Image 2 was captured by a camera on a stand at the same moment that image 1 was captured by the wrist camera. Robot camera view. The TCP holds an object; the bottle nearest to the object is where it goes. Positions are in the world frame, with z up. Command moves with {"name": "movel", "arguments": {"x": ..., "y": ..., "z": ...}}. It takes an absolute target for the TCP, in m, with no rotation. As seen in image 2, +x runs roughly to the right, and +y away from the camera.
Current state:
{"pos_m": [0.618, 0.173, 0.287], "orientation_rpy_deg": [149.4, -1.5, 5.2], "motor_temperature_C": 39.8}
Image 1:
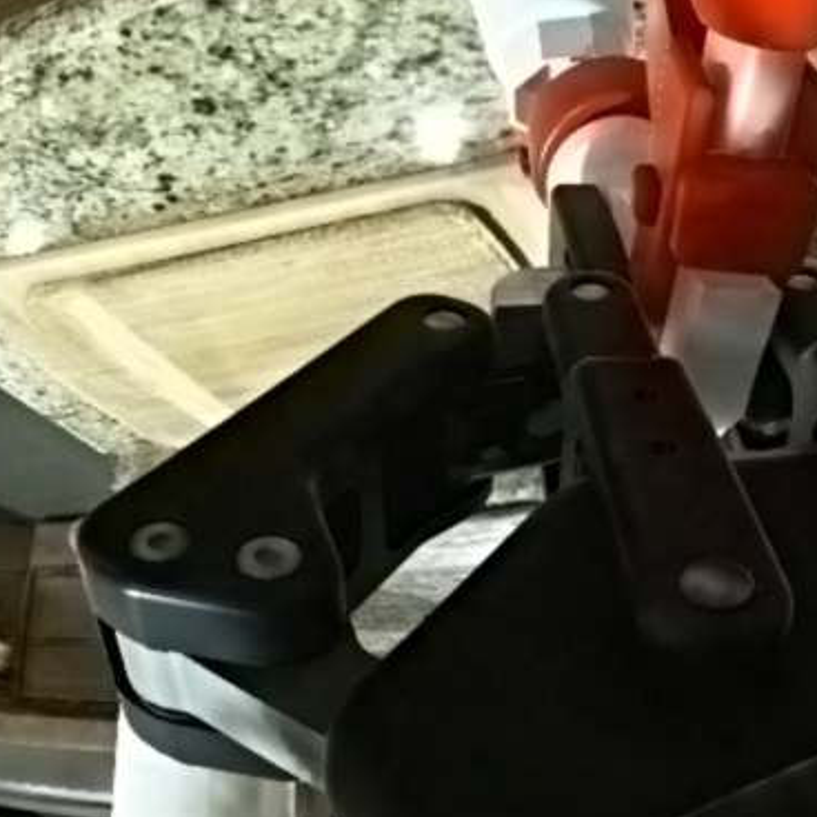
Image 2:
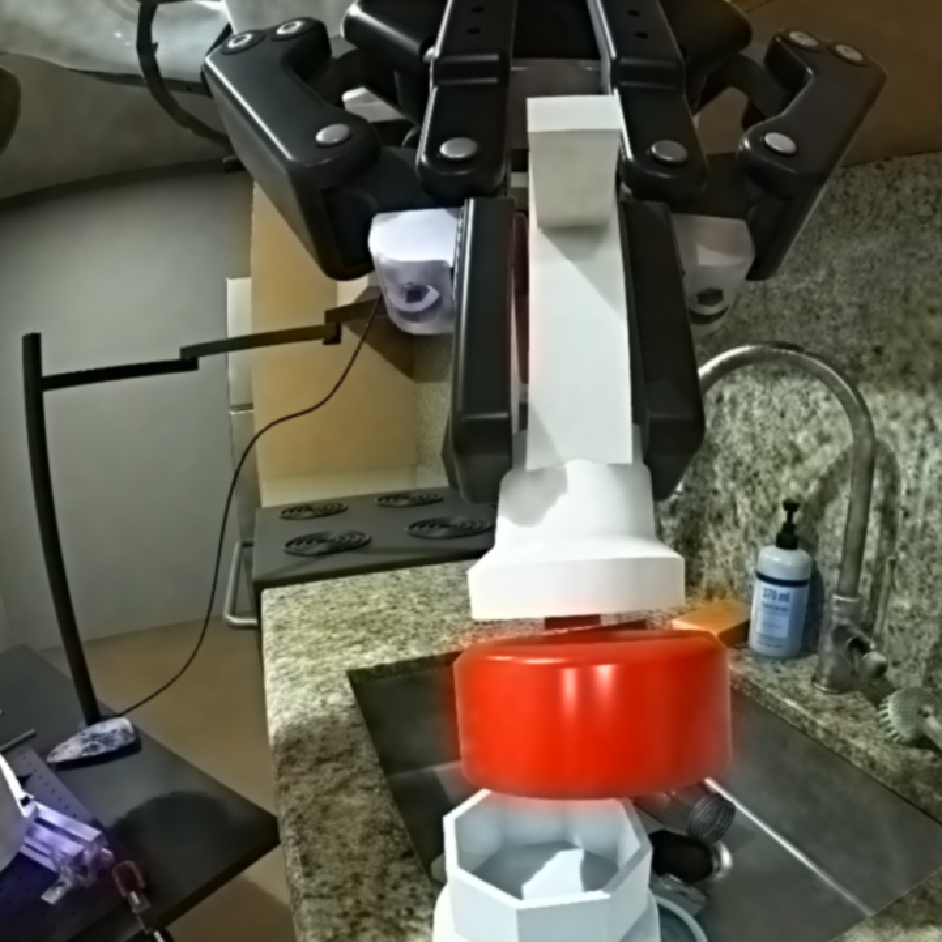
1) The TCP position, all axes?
[0.618, 0.173, 0.287]

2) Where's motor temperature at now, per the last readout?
39.8 C
